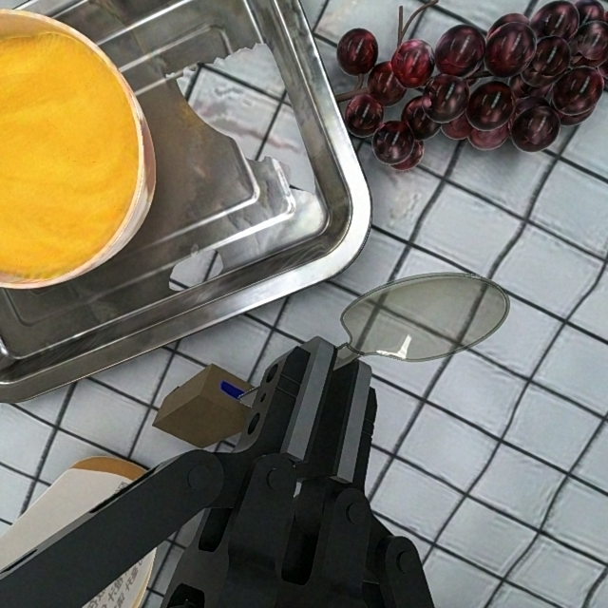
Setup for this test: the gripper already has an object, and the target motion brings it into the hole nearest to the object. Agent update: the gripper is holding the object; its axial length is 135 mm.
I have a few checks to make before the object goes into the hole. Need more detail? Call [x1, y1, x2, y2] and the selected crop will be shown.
[220, 340, 320, 440]
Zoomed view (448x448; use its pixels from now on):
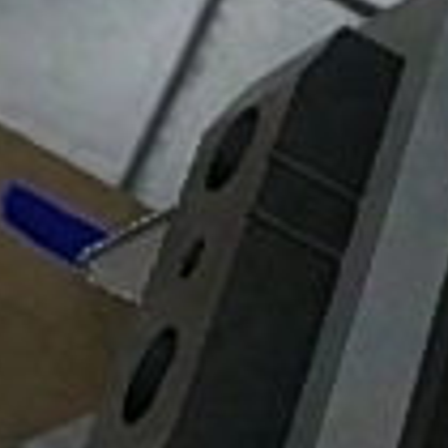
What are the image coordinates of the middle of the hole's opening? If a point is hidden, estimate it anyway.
[61, 233]
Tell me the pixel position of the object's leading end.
[110, 287]
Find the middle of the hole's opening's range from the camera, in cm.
19.9 cm
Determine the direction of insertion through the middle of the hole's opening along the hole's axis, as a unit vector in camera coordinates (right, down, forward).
[-0.60, 0.43, 0.68]
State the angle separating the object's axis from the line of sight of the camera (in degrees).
25
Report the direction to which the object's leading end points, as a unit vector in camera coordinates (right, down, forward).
[-0.49, 0.38, 0.78]
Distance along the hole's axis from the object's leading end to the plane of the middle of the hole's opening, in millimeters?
1 mm
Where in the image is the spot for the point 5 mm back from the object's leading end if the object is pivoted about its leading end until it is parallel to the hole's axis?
[135, 273]
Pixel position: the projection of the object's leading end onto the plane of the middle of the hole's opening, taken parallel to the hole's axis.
[107, 288]
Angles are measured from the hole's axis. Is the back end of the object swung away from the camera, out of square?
No
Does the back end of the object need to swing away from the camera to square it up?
Yes
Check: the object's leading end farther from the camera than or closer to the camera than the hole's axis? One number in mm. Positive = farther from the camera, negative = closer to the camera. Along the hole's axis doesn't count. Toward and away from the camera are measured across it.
2
